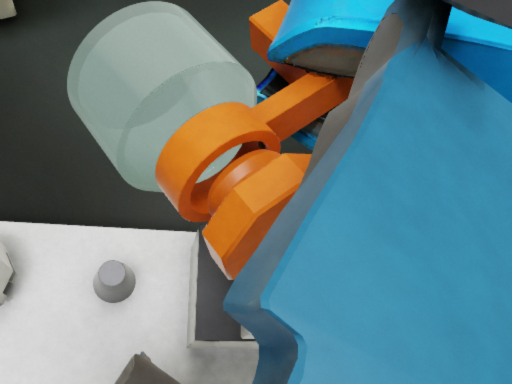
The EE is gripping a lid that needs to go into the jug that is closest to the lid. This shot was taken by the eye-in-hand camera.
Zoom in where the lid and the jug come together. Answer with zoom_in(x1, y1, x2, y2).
zoom_in(160, 100, 340, 280)
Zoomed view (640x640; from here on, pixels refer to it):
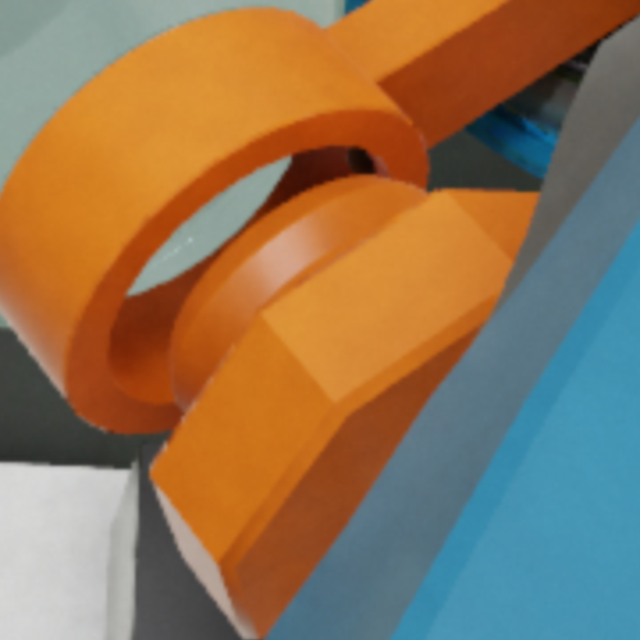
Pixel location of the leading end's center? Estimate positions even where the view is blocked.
[292, 287]
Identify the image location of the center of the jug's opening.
[255, 279]
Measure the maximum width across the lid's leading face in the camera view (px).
311
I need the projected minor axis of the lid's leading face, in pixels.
143
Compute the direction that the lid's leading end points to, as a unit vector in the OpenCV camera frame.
[-0.59, -0.69, 0.43]
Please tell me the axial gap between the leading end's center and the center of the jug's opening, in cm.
0.06
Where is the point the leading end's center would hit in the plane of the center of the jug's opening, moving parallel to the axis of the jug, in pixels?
[288, 282]
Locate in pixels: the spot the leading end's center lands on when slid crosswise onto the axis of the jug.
[259, 284]
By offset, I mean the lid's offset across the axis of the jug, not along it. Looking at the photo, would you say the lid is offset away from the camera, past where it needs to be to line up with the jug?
Yes
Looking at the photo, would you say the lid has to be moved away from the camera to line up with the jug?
No
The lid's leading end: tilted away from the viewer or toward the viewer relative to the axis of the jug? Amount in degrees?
0 deg
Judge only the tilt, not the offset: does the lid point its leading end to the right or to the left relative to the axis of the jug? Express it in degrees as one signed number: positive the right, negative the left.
0
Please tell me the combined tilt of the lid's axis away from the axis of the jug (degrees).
0
